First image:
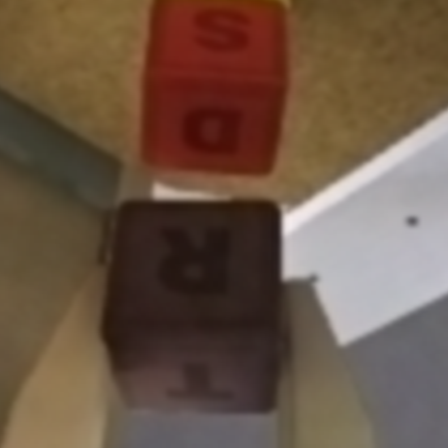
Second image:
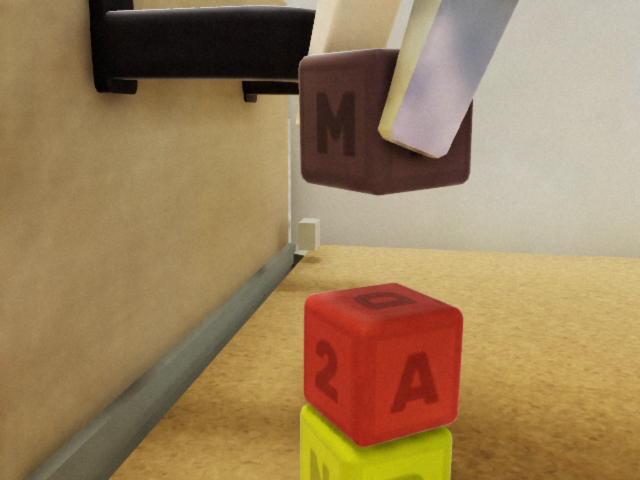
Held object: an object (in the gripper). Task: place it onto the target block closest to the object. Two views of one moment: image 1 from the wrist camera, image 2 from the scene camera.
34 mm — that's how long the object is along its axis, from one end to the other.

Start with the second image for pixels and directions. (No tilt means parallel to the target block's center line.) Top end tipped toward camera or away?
toward
